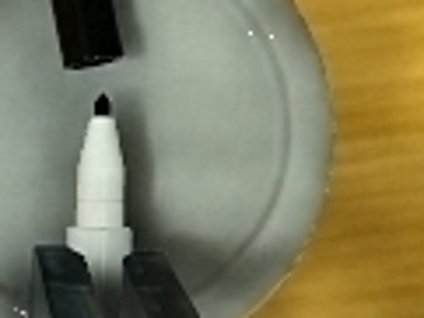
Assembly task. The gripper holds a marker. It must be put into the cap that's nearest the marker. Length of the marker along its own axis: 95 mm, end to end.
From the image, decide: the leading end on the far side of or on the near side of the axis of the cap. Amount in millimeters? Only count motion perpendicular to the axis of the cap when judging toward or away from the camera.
Unclear from this view: somewhere between 16.0 mm to the near side and 2.0 mm to the far side. A closer look or another angle would help.
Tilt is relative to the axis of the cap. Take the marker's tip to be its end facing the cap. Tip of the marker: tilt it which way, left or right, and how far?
12.4° to the left
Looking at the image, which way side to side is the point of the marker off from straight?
Right
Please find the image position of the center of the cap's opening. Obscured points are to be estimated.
[94, 63]
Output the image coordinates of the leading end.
[102, 91]
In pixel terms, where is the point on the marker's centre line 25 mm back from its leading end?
[99, 253]
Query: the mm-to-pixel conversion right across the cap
6.4
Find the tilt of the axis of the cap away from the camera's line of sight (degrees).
82.3°
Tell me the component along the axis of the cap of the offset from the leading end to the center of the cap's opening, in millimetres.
5.3 mm
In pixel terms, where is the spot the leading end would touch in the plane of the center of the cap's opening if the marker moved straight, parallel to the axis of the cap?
[96, 58]
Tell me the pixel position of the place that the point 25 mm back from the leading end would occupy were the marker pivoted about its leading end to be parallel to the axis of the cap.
[134, 250]
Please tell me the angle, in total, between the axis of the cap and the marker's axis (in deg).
12.4°
